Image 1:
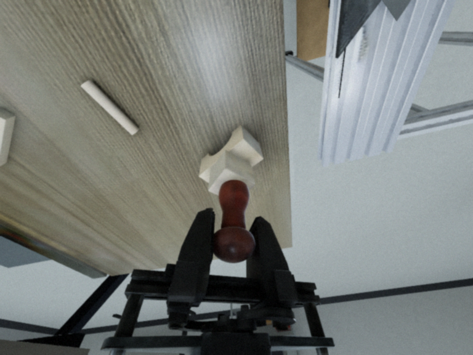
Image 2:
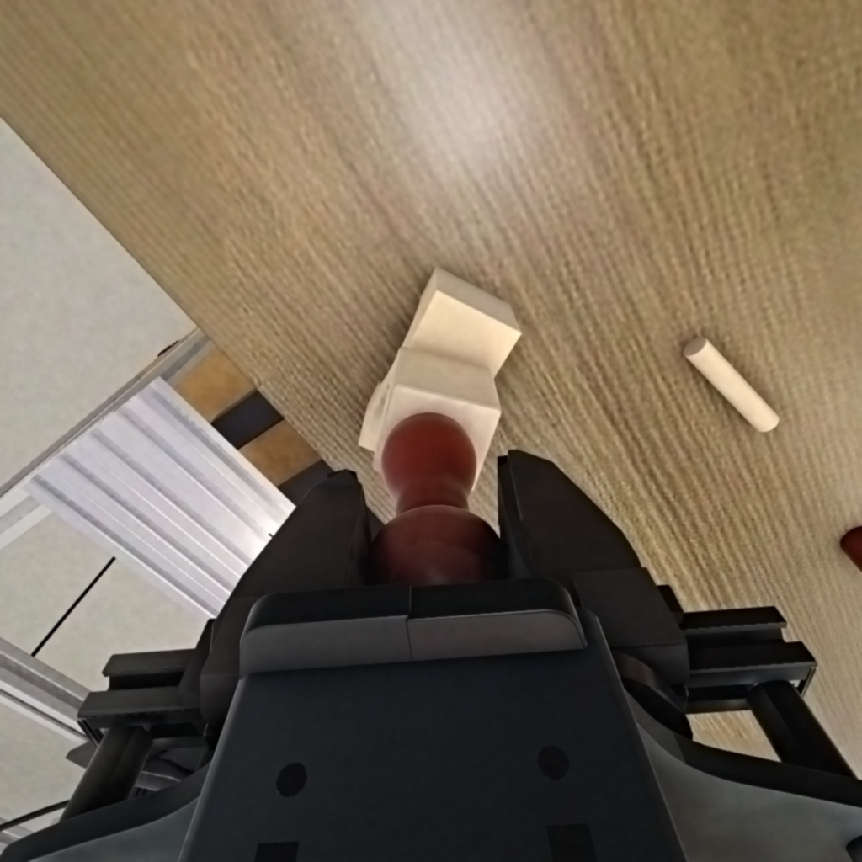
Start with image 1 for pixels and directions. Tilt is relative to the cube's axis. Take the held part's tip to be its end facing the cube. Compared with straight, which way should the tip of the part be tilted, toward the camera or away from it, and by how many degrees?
Away from the camera, 2°
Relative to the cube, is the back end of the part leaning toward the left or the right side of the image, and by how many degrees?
Toward the left side, 4 degrees
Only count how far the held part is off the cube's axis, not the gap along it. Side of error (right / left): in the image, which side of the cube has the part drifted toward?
Right
